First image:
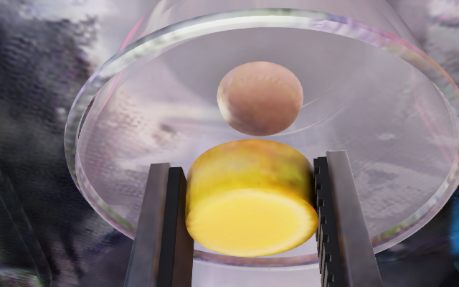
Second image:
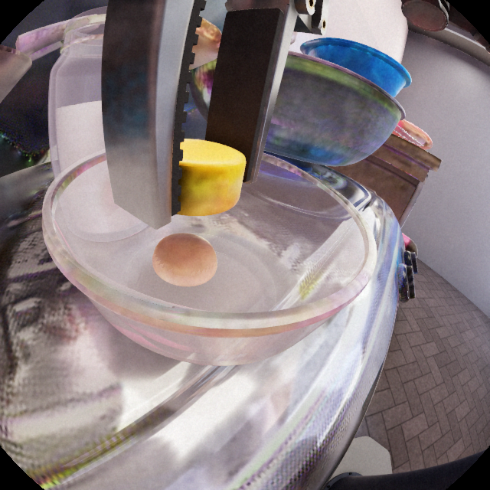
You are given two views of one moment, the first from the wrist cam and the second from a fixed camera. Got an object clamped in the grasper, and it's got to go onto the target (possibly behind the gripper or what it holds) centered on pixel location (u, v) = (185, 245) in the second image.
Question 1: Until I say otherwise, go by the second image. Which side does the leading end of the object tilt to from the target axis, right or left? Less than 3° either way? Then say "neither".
neither
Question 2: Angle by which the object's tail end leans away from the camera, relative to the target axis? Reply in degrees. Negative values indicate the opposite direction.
0
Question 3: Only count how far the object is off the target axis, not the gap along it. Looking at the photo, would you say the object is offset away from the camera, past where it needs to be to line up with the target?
Yes
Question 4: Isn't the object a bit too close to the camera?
No
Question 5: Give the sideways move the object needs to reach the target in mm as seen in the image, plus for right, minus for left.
-1 mm
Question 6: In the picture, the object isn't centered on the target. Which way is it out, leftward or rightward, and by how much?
Rightward, 1 mm
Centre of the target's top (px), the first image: (261, 116)
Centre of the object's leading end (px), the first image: (250, 178)
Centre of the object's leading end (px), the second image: (191, 191)
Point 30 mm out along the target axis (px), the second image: (192, 162)
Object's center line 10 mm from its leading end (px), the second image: (194, 162)
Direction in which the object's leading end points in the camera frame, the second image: [-0.22, 0.78, 0.59]
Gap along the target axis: 19 mm
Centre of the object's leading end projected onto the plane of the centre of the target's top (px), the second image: (187, 239)
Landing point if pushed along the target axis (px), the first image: (250, 122)
